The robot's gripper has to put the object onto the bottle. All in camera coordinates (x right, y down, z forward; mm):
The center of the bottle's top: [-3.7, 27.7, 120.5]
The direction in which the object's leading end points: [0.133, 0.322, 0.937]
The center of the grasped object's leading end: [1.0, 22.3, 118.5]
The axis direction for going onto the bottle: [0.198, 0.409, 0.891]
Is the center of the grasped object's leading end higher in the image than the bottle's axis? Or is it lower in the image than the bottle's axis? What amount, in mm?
Higher, 4.1 mm
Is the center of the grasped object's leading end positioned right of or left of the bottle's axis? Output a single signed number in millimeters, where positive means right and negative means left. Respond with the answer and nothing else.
5.4
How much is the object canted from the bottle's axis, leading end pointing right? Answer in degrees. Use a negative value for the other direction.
-3.7
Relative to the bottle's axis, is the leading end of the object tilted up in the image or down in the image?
Up
